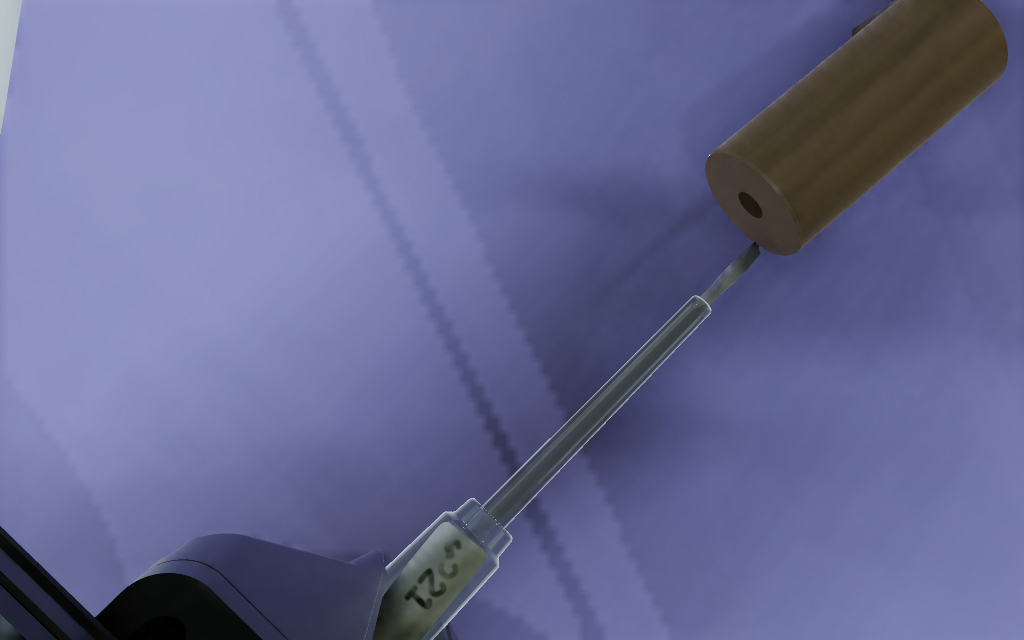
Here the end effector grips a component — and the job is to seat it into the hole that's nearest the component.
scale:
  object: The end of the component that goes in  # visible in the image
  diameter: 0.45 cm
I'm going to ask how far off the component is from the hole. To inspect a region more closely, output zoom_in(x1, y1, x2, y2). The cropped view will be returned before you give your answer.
zoom_in(610, 140, 870, 400)
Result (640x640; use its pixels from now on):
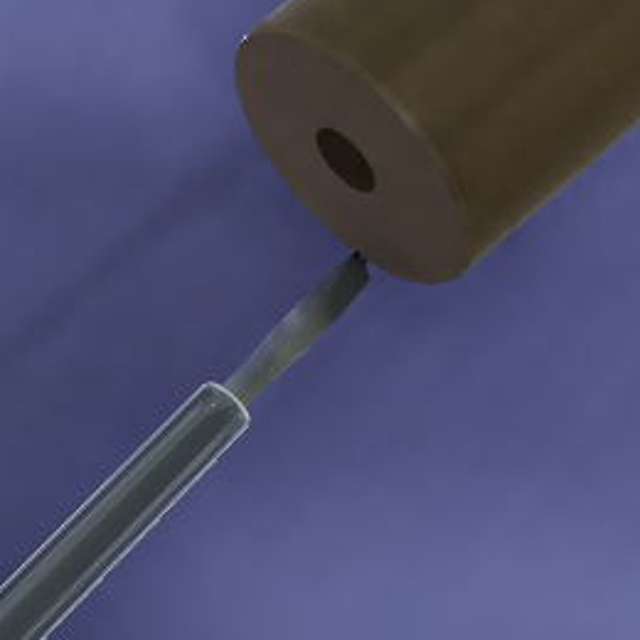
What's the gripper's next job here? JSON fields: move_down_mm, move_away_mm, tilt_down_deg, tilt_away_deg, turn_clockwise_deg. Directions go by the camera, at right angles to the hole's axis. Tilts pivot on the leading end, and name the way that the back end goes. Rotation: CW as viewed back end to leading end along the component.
{"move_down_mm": -6.5, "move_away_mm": -3.5, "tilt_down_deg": -5, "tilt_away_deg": 0, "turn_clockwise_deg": 0}
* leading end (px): (363, 264)
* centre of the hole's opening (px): (345, 160)
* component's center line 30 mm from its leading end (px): (77, 556)
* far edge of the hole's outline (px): (333, 171)
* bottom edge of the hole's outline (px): (372, 191)
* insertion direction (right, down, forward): [0.77, -0.63, 0.15]
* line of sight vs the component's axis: 68 degrees
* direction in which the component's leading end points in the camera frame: [0.71, -0.69, 0.16]
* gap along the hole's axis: 2.7 mm
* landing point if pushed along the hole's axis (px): (390, 241)
